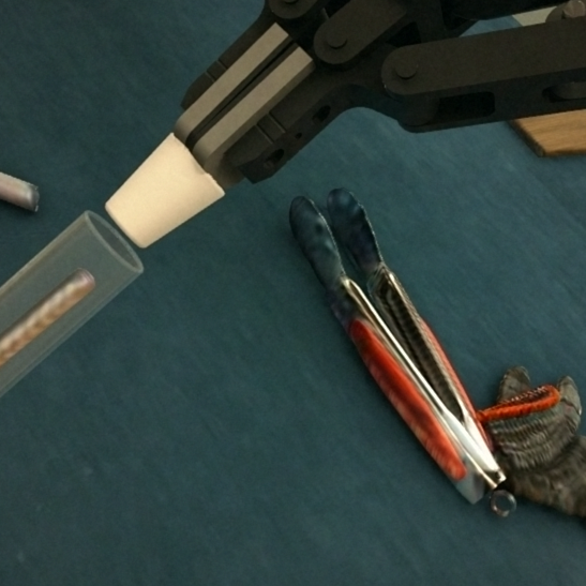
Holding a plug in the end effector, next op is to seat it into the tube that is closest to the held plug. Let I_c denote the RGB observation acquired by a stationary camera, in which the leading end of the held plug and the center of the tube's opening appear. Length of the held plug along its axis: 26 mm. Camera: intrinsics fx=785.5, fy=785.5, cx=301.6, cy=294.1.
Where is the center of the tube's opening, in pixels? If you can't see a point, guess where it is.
[115, 241]
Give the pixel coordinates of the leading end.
[123, 227]
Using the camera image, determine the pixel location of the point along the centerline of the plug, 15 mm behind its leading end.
[167, 190]
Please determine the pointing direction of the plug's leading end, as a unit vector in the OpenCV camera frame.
[-0.76, 0.65, 0.00]
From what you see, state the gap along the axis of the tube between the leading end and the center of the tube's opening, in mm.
3.0
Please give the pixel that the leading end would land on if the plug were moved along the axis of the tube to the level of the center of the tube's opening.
[115, 234]
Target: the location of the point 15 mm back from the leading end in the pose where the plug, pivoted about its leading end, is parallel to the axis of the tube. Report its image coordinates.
[166, 189]
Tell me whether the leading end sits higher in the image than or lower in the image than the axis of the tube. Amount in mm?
1.2 mm higher
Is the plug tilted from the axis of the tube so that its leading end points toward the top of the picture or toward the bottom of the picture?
Up
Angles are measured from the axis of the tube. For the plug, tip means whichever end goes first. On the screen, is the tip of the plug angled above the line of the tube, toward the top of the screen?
Yes
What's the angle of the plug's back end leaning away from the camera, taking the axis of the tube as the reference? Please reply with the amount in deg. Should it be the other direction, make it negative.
+4
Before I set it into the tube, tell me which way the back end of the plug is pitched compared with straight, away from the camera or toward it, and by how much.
Away from the camera by 4°
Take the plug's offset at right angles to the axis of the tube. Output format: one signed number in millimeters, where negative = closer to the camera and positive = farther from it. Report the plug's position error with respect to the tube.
5.6
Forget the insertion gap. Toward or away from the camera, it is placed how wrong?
Too far away from the camera
